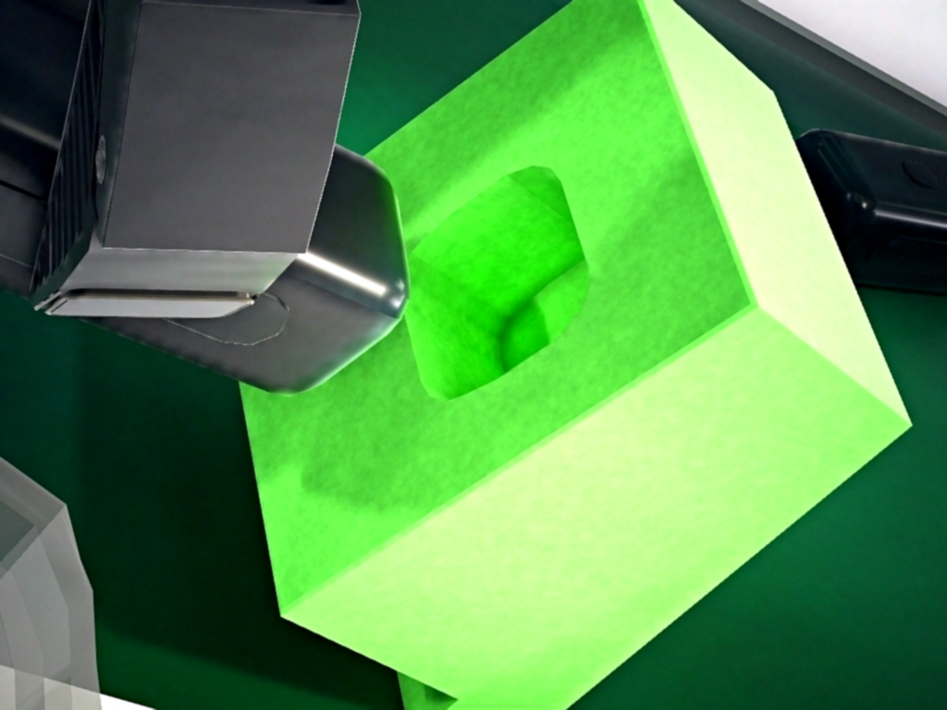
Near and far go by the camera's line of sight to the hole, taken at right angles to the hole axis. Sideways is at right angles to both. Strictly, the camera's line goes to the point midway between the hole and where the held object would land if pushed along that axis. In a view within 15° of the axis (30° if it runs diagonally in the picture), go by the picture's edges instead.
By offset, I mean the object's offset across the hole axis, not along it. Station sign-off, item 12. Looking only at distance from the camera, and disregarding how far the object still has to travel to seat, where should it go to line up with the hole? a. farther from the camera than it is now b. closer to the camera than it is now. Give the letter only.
b

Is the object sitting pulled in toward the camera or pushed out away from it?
Pushed out away from the camera, 7.7 mm.

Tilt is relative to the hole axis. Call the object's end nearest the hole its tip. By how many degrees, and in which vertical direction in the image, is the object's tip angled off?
8° up

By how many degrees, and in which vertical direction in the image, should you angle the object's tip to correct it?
8° down

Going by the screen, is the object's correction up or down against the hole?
The correction is up on the screen.

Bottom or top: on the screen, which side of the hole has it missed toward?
bottom

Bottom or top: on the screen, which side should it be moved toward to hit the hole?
top

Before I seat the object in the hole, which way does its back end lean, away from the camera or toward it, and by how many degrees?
Away from the camera, by 4 degrees.

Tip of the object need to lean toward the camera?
No
